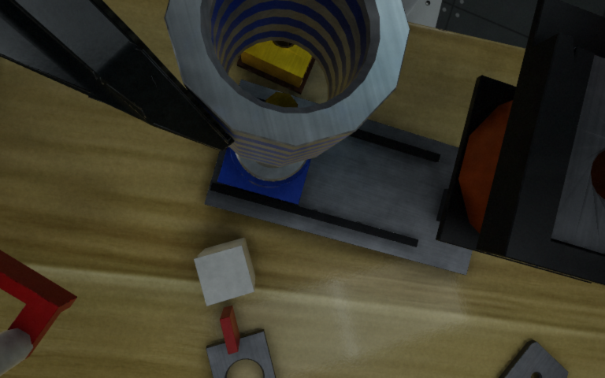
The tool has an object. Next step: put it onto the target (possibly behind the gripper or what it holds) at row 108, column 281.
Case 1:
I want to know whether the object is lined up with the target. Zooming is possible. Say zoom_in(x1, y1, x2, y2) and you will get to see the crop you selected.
zoom_in(140, 0, 350, 210)
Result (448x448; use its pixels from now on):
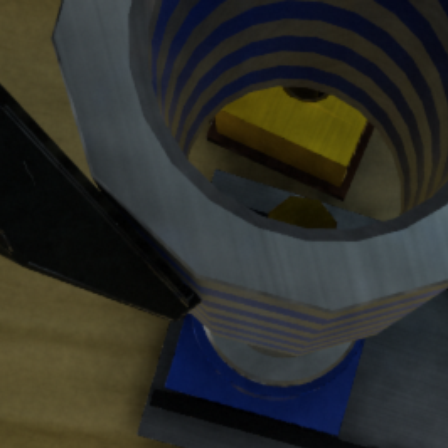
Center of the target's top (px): (301,230)
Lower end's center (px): (293,196)
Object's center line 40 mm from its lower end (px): (322,70)
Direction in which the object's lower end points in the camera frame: [-0.14, 0.03, 0.99]
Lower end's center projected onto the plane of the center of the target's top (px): (290,218)
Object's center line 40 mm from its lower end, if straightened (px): (314,71)
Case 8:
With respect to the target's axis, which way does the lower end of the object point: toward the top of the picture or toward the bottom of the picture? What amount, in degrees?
0°
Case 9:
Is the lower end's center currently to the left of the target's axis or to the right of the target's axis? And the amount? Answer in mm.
Left, 1.8 mm
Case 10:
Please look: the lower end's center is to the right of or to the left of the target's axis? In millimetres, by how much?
Left, 1.8 mm
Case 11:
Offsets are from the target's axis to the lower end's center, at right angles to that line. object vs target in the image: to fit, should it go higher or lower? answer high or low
low
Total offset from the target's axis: 2.7 mm
